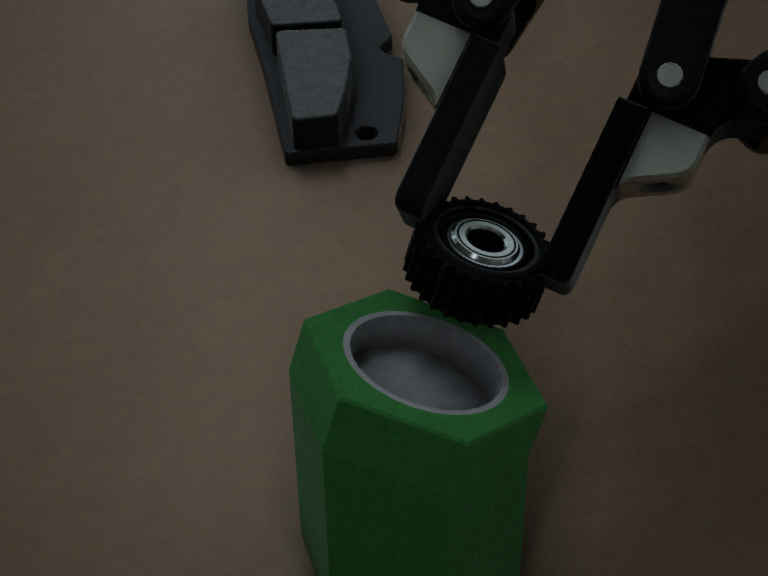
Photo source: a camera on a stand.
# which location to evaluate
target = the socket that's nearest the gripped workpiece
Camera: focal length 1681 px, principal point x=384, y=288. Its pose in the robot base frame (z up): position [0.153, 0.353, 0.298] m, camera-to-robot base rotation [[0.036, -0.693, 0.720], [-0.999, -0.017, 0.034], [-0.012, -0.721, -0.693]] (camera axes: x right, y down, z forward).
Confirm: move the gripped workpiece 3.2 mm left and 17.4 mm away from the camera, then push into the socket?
Not yet. That move goes the wrong way. Tilt the gripped workpiece's rear end 6.7° away from the camera, pivoting on its leading end. Shift the gripped workpiece 3.2 mm left and 17.4 mm toward the camera. Then guide it straight in.
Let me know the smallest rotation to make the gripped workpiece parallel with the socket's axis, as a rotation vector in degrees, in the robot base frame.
[2, 6, 1]
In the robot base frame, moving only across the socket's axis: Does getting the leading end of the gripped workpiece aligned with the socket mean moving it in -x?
yes
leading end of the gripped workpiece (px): x=470, y=284
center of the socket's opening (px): x=426, y=361
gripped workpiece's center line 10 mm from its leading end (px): x=483, y=246
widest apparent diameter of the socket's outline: 158 px
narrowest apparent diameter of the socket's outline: 84 px
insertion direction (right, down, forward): [-0.27, 0.82, 0.50]
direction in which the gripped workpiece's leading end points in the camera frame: [-0.24, 0.76, 0.60]
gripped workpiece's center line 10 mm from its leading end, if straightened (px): x=484, y=243
